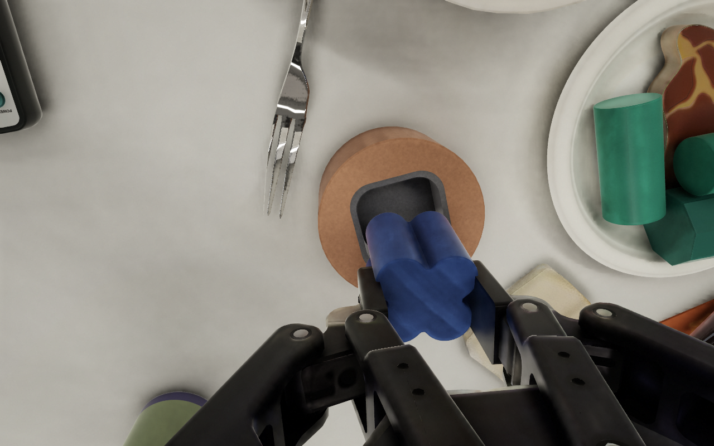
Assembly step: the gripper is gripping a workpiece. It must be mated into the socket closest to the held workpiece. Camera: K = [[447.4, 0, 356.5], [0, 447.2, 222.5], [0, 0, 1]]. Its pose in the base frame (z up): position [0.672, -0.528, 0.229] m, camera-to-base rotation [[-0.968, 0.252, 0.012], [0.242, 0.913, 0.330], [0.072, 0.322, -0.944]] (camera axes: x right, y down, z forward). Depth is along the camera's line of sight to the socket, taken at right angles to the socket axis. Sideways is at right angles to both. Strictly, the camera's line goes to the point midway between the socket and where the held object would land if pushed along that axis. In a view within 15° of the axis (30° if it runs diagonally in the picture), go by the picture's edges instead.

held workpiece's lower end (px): (406, 249)

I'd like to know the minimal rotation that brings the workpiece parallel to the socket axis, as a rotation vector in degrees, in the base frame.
[6, -1, 0]

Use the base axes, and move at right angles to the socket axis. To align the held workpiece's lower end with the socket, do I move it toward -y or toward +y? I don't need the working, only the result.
-y

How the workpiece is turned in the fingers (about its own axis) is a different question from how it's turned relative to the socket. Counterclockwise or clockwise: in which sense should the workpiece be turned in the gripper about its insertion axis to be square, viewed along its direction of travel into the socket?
Counterclockwise

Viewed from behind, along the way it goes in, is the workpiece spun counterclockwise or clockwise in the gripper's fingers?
clockwise

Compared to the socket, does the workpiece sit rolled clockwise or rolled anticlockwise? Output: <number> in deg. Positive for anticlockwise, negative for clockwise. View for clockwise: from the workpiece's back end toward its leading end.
-14

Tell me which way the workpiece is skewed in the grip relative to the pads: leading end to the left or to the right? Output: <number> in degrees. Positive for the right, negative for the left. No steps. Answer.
0
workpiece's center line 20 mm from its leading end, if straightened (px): (415, 268)
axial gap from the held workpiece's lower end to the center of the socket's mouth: 10.6 mm

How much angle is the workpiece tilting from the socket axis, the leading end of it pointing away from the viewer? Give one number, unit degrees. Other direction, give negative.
-6

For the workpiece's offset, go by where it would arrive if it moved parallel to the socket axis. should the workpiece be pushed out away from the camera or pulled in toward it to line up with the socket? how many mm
pulled in toward the camera, 7.7 mm

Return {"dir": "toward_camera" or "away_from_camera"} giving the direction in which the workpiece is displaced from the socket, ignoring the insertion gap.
{"dir": "away_from_camera"}
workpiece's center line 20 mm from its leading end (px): (415, 273)

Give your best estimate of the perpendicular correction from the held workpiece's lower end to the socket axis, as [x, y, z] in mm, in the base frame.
[-1.8, -8.3, 0.0]
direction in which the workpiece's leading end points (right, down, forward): [-0.08, -0.43, 0.90]

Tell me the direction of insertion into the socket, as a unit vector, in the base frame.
[0.00, 0.00, -1.00]

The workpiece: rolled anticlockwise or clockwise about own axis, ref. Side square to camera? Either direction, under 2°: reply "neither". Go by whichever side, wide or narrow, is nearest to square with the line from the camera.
clockwise
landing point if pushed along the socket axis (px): (402, 240)
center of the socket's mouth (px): (402, 222)
